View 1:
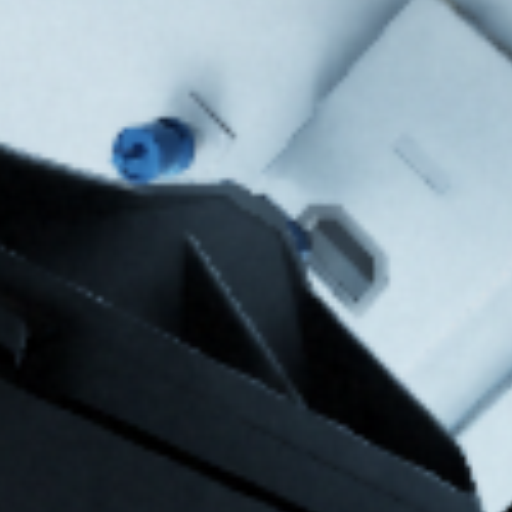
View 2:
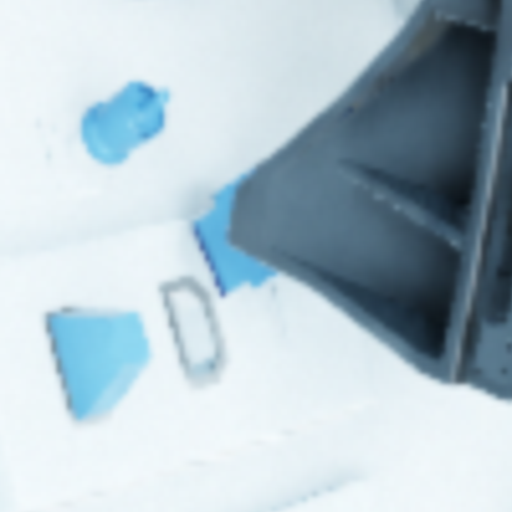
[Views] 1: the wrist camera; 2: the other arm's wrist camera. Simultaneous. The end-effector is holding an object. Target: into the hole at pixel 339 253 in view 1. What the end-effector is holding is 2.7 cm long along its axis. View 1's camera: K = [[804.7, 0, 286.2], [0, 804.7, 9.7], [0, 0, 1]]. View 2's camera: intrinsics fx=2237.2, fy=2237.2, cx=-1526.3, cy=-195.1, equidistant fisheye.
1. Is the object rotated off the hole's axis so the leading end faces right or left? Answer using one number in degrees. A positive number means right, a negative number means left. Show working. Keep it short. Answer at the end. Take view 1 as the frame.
Leading end at (276, 227)
10 mm back along its center line: (253, 236)
If it were straight, that would be at (255, 239)
The difference has a component of 1.2 px left
At about 4.74 px/mm, that's 1.2 / 4.74 = 0.3 mm
Its tail end leans asin(0.3 / 10) = 2° that way, so its leading end points right
Answer: 2
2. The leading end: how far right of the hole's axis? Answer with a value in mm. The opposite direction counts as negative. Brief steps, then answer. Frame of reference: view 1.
Leading end at (276, 227), hole at (339, 253)
Gap along the axis ≈ 12.3 mm
Pushed straight in, it lands at (299, 214)
Its miss has a component of 40.9 px left
Scale that way ≈ 4.38 px/mm
Offset = 40.9 / 4.38 = 9.3 mm
Answer: -9.3
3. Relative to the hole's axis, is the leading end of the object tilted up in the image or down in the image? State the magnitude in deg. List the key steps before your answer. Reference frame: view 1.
Leading end at (276, 227)
10 mm back along its center line: (253, 236)
If it were straight, that would be at (255, 239)
The difference has a component of 2.9 px up in the image
At about 5.24 px/mm, that's 2.9 / 5.24 = 0.6 mm
Its tail end leans asin(0.6 / 10) = 3° that way, so its leading end points down in the image
Answer: Down, 3 deg
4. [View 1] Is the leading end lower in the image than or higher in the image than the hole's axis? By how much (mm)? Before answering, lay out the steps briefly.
Leading end at (276, 227), hole at (339, 253)
Gap along the axis ≈ 12.3 mm
Pushed straight in, it lands at (299, 214)
Its miss has a component of 35.1 px up in the image
Scale that way ≈ 4.68 px/mm
Offset = 35.1 / 4.68 = 7.5 mm
Answer: Higher, 7.5 mm
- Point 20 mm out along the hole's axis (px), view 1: (304, 281)
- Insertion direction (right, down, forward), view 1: [0.39, 0.02, 0.92]
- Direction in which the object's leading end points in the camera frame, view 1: [0.42, 0.07, 0.91]
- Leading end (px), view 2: (216, 256)
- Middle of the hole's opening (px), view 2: (196, 331)
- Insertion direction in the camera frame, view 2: [-0.04, 0.49, 0.87]
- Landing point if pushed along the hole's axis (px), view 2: (179, 277)
